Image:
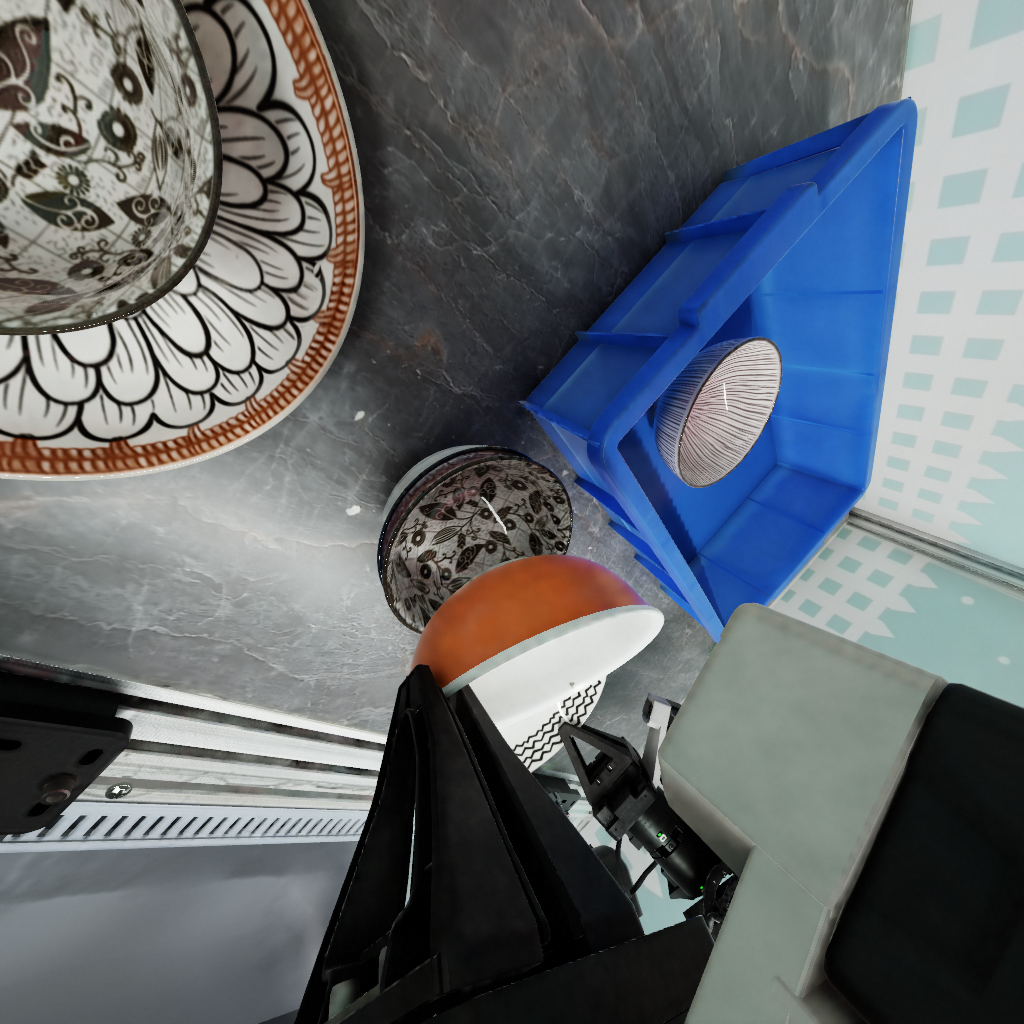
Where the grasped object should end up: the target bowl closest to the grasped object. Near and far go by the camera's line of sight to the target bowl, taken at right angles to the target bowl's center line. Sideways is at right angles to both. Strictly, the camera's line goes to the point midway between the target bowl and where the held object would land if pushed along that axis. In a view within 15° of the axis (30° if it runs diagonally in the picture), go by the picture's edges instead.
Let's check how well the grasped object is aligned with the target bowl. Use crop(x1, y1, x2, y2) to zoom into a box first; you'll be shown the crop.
crop(260, 320, 670, 730)
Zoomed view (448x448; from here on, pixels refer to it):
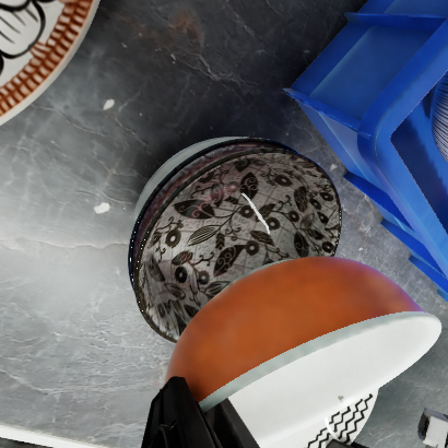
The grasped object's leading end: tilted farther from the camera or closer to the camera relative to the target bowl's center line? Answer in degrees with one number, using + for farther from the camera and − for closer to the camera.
-15
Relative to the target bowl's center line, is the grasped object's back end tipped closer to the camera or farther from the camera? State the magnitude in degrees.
15 degrees farther
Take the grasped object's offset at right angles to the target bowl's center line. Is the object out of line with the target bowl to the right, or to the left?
left
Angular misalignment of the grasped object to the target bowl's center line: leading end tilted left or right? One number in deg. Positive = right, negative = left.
+15
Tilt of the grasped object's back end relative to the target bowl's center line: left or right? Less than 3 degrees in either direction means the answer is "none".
Left
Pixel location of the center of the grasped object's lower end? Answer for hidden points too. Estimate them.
[265, 292]
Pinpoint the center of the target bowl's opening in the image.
[251, 257]
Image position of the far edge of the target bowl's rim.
[295, 309]
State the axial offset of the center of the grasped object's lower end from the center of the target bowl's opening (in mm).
26.0
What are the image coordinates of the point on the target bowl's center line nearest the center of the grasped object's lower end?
[277, 286]
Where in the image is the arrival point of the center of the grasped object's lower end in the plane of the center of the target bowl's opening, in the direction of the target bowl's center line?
[240, 263]
